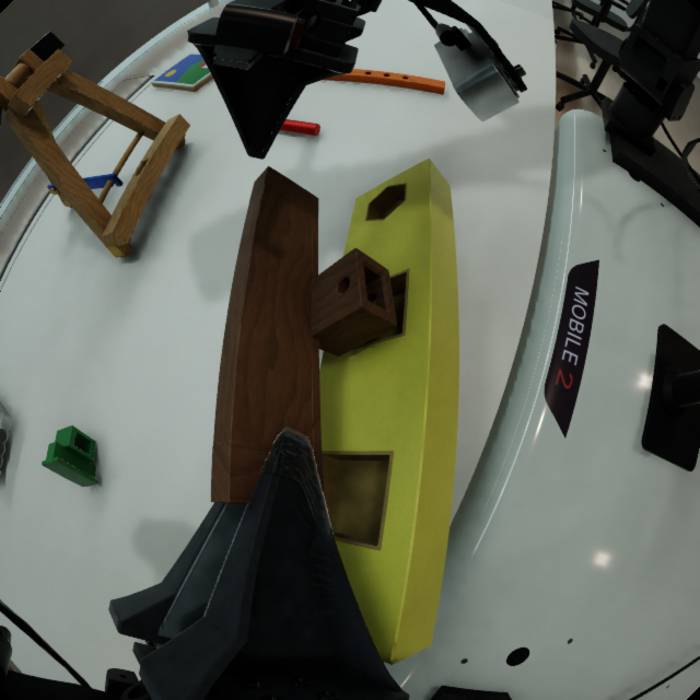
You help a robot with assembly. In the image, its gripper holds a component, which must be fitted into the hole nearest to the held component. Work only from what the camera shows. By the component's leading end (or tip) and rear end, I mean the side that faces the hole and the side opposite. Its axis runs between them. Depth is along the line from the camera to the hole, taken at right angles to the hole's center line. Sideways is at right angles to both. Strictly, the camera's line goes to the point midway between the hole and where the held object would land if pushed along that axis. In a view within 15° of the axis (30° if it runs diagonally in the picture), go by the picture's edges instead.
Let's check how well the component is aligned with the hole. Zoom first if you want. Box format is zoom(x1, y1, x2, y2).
zoom(210, 210, 460, 460)
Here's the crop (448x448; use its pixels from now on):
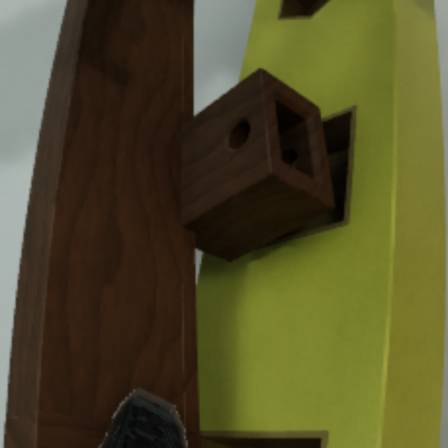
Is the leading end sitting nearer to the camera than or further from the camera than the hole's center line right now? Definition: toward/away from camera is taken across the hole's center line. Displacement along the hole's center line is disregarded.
Nearer
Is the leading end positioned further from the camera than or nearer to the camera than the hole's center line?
Nearer
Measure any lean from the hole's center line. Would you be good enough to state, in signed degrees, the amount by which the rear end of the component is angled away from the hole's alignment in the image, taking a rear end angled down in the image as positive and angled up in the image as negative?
+7.0°
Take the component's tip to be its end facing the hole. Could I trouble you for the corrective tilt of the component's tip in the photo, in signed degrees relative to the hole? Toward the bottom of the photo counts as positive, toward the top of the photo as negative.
+7.0°
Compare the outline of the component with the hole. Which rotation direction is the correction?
Clockwise
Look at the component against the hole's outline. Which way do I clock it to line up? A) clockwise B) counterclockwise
A
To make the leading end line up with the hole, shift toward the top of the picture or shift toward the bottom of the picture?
Up
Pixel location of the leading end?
[274, 185]
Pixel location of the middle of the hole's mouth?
[288, 182]
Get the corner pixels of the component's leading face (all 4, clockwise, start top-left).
[225, 166], [320, 107], [336, 209], [230, 263]
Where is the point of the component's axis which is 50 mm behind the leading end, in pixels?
[93, 92]
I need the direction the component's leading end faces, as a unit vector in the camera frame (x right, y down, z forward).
[0.70, 0.29, 0.65]
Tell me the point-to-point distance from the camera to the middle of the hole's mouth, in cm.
14.7 cm
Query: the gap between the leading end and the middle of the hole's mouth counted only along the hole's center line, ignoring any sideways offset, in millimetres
5.8 mm
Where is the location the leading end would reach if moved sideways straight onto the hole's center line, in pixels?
[273, 170]
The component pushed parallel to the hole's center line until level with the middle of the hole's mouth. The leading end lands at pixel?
[290, 197]
